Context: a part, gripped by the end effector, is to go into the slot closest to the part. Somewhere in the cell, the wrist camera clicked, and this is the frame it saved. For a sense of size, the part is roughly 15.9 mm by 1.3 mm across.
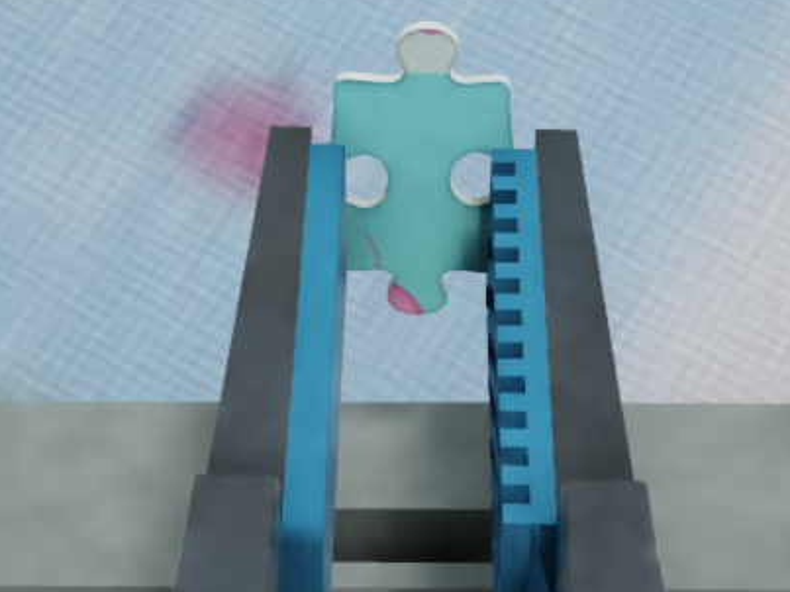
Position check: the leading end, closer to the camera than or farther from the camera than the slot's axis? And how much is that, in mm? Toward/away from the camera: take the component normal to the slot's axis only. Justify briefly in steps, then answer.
Leading end at (417, 310), slot at (440, 535)
Gap along the axis ≈ 18.2 mm
Pushed straight in, it lands at (418, 456)
Its miss has a component of 78.9 px farther from the camera
Scale that way ≈ 7.44 px/mm
Offset = 78.9 / 7.44 = 10.6 mm
Final answer: farther, 10.6 mm

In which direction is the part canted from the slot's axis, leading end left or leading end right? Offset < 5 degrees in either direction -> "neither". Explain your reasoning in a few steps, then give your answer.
Leading end at (417, 310)
20 mm back along its center line: (421, 120)
If it were straight, that would be at (415, 131)
The difference has a component of 6.1 px right
At about 11.64 px/mm, that's 6.1 / 11.64 = 0.5 mm
Its rear end leans asin(0.5 / 20) = 1° that way, so its leading end points left
Final answer: neither

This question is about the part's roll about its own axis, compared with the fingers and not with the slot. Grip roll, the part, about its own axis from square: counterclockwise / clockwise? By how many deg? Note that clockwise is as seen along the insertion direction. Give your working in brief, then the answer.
Across its leading end, its midline runs from (387, 310) to (446, 311)
Square in the fingers, that would run from (387, 310) to (446, 311)
So it's rolled about 0°
Final answer: 0 degrees

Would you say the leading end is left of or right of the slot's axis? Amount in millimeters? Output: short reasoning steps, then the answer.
Leading end at (417, 310), slot at (440, 535)
Gap along the axis ≈ 18.2 mm
Pushed straight in, it lands at (418, 456)
Its miss has a component of 21.5 px left
Scale that way ≈ 10.61 px/mm
Offset = 21.5 / 10.61 = 2.0 mm
Final answer: left, 2.0 mm

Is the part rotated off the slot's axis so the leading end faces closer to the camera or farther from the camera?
closer

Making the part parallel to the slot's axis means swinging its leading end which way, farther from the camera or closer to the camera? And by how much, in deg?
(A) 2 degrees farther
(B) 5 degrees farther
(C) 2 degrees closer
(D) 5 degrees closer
B

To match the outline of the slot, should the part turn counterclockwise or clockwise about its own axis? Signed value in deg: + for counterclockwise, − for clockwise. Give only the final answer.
0

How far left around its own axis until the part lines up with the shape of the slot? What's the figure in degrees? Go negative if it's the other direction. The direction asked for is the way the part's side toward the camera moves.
0
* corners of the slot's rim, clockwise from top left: (325, 508), (556, 509), (558, 563), (322, 562)
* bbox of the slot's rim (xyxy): [322, 508, 558, 563]
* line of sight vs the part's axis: 55 degrees
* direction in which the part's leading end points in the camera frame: [0.00, 0.83, 0.56]
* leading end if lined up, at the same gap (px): (440, 388)
